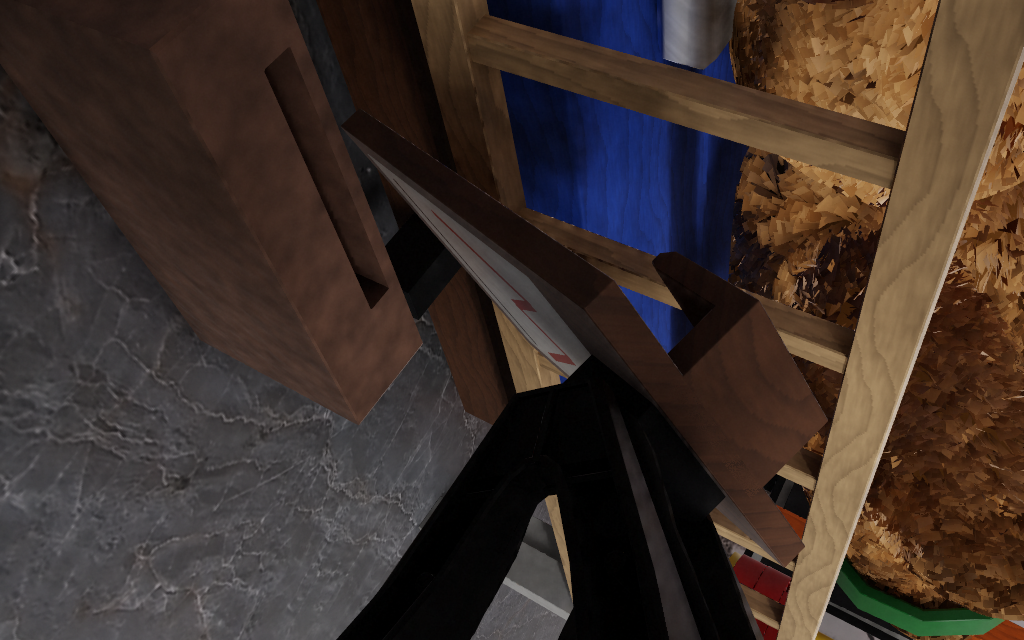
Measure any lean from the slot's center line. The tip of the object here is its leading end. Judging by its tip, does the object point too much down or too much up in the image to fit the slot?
up
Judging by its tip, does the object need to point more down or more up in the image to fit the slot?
down
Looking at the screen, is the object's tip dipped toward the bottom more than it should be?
No
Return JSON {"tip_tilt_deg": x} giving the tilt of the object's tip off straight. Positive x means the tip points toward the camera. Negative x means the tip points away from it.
{"tip_tilt_deg": -28}
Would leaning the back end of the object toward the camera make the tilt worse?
Yes
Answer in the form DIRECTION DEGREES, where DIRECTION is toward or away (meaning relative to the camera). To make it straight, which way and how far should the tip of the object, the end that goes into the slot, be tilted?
toward 28
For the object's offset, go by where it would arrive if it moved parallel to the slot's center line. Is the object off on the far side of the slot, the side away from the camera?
Yes
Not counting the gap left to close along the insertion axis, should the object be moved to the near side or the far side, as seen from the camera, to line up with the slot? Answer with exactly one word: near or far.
near
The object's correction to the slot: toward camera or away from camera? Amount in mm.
Toward camera, 7.2 mm.
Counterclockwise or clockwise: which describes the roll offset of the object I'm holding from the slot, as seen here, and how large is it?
Counterclockwise, 11°.
